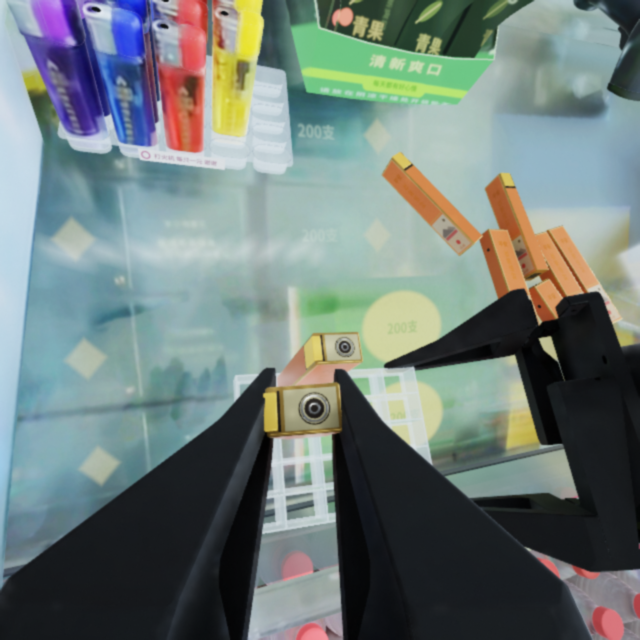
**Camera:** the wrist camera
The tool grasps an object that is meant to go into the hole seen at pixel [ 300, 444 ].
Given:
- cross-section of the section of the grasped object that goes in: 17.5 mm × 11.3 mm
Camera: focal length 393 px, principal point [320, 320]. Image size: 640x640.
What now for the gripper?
Tilt the object's rear end 14° to the right and 4° toward the top of the picture, pivoting on its leading end. Shift the object 4 mm to the right and 7 mm toward the bottom of the picture. Then push it straight in.
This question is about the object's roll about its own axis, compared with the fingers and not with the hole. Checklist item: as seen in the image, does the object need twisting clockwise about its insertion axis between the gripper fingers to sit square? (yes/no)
Yes
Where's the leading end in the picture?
[305, 424]
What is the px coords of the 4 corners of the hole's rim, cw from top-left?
[280, 432], [318, 428], [321, 456], [282, 461]
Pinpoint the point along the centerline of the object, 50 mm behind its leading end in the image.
[304, 417]
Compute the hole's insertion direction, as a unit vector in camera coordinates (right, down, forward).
[-0.27, 0.35, 0.90]
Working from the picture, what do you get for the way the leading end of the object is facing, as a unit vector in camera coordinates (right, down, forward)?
[-0.03, 0.30, 0.95]
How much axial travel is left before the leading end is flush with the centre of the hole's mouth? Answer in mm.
Can't tell exactly from nearly end-on: about 15 to 36 mm. A look from the side would help.
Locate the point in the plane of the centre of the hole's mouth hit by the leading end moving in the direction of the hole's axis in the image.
[293, 429]
